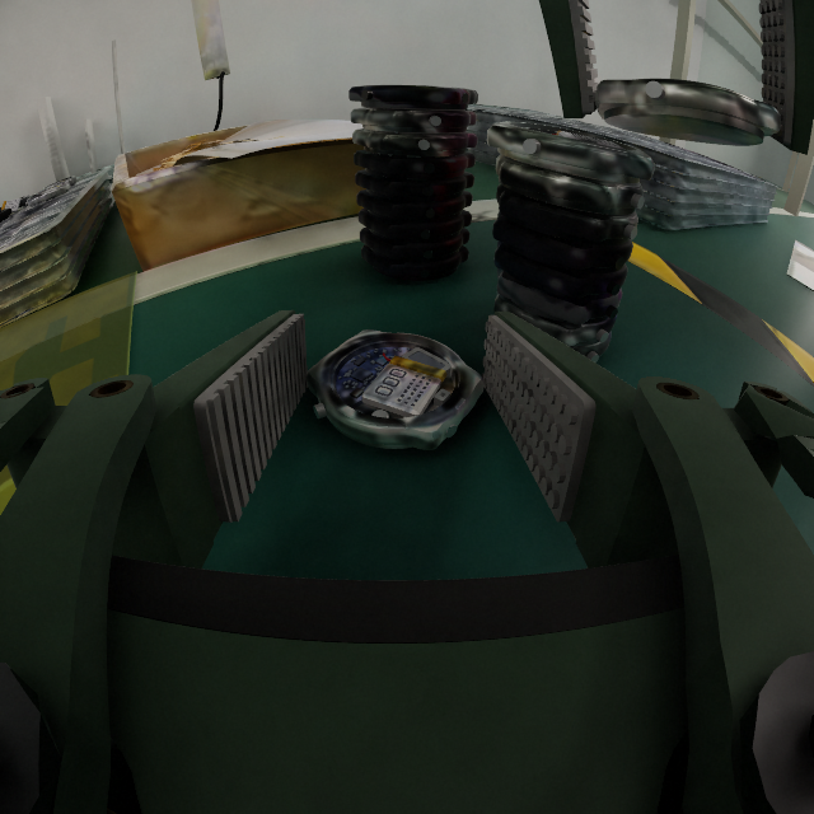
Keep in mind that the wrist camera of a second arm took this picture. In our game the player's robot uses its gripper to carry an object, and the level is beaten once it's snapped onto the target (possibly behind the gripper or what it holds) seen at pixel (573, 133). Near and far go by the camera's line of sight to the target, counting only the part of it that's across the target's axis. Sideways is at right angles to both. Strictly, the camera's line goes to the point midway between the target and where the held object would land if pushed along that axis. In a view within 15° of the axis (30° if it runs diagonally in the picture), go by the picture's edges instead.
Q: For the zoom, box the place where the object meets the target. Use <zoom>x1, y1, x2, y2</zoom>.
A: <zoom>314, 0, 814, 500</zoom>
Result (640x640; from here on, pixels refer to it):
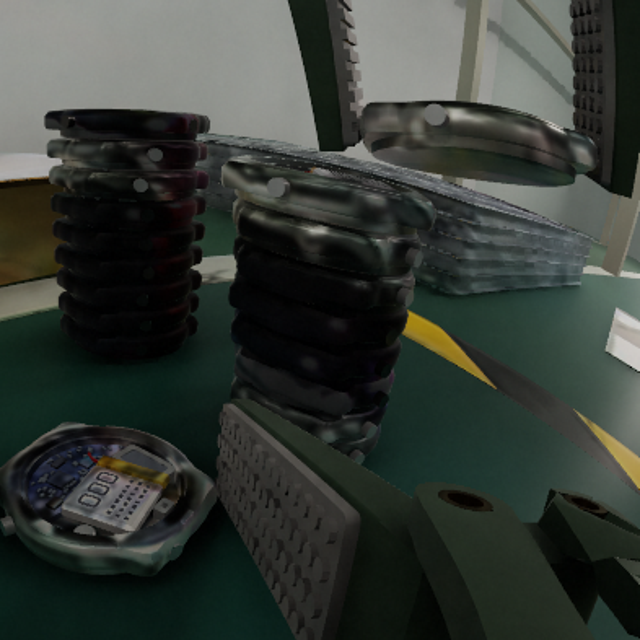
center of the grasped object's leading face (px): [473, 168]
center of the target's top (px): [332, 171]
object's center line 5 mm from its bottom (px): [473, 145]
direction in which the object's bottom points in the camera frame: [0.07, 0.86, 0.51]
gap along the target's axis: 9 mm
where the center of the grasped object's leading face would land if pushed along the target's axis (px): [464, 210]
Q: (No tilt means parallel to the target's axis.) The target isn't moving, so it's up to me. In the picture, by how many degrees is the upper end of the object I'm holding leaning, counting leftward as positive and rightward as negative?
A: 11°
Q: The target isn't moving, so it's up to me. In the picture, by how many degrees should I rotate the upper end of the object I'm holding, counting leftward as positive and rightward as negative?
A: -11°
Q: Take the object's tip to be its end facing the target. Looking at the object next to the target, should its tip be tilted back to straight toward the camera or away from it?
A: Its tip should be tilted back away from the camera.
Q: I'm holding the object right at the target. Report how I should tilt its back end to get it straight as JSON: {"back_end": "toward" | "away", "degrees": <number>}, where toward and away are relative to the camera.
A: {"back_end": "toward", "degrees": 9}
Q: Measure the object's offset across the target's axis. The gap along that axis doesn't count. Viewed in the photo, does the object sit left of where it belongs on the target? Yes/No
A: No
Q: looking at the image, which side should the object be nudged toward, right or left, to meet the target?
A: left
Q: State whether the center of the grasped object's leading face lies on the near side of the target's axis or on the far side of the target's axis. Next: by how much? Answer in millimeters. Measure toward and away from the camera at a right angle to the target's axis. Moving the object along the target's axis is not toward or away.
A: Can't tell exactly from this view: somewhere between 11 mm to the near side and 2 mm to the far side. A closer look or another angle would help.
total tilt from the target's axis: 14 degrees
